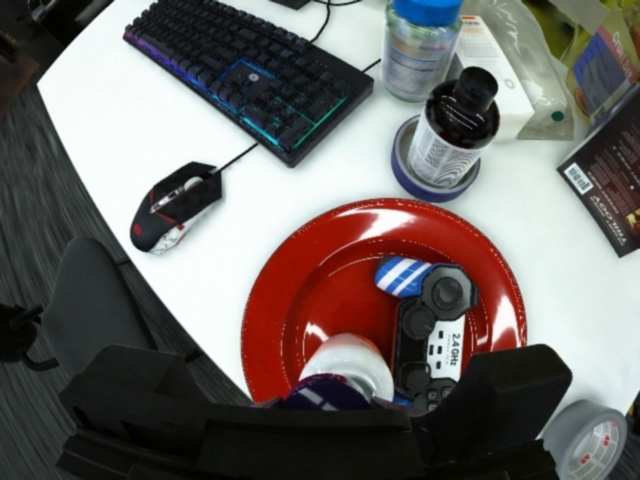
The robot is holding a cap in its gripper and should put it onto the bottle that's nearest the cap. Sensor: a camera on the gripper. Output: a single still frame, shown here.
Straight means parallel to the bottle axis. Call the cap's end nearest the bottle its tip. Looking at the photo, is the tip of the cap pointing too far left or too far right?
It's pointing too far left.
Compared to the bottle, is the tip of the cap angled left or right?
Left.
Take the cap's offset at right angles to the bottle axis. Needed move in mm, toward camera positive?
2.1 mm
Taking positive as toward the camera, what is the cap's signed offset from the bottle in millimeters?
-2.1 mm
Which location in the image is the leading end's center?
(326, 414)
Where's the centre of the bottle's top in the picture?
(344, 405)
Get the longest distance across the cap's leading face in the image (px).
89 px
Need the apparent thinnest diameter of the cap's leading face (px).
78 px
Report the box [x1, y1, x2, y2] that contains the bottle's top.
[310, 373, 379, 435]
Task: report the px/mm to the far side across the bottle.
1.6
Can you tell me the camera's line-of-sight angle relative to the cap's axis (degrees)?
22°
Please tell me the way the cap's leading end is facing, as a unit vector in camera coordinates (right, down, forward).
[0.02, 0.18, 0.98]
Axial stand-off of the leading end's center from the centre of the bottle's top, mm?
12.6 mm
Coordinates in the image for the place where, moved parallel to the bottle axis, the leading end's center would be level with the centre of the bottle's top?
(328, 406)
